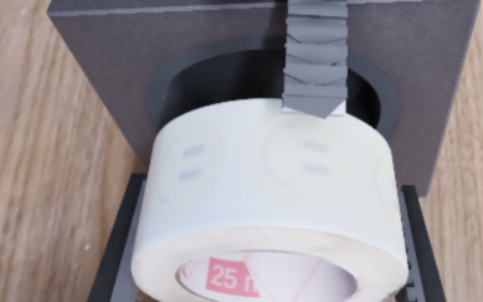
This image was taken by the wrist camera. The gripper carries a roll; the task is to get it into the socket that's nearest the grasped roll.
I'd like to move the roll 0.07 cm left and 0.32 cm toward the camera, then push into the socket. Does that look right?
No. That move goes the wrong way. Shift the roll 0.07 cm left and 0.32 cm away from the camera. Then push it straight in.
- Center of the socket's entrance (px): (270, 116)
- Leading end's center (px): (270, 162)
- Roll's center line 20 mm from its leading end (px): (267, 238)
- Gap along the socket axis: 1.63 cm
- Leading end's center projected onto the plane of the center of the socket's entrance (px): (272, 111)
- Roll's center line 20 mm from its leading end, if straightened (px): (267, 238)
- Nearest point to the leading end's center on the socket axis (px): (267, 167)
